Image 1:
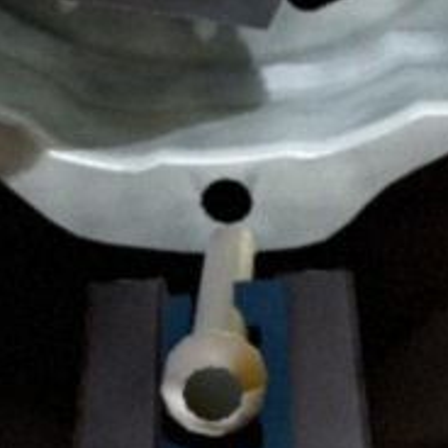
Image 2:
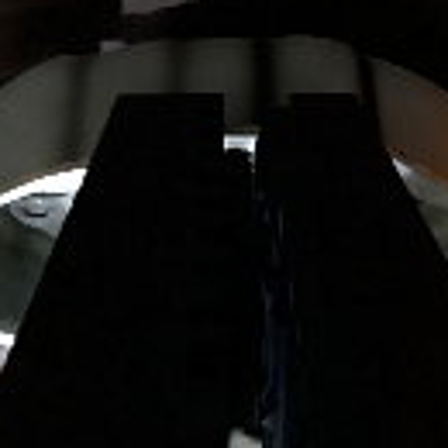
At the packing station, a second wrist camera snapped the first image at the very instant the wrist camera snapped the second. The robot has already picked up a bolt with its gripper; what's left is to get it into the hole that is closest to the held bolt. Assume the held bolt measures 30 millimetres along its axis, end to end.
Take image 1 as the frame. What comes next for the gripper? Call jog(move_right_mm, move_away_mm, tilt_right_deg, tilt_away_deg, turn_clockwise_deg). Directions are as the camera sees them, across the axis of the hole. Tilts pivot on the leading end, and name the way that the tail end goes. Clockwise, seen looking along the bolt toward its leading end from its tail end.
jog(-1.0, -3.0, -1, -1, 0)
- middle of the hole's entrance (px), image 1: [226, 203]
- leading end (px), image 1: [231, 243]
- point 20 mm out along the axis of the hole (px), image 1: [212, 281]
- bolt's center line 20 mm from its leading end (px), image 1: [220, 334]
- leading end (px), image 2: [233, 161]
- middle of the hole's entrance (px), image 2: [235, 158]
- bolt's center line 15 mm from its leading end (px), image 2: [234, 299]
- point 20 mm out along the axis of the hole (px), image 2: [238, 340]
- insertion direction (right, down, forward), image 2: [0.01, -0.90, 0.44]
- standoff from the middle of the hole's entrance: 2 mm
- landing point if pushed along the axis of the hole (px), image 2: [232, 144]
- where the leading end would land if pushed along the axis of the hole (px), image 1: [232, 236]
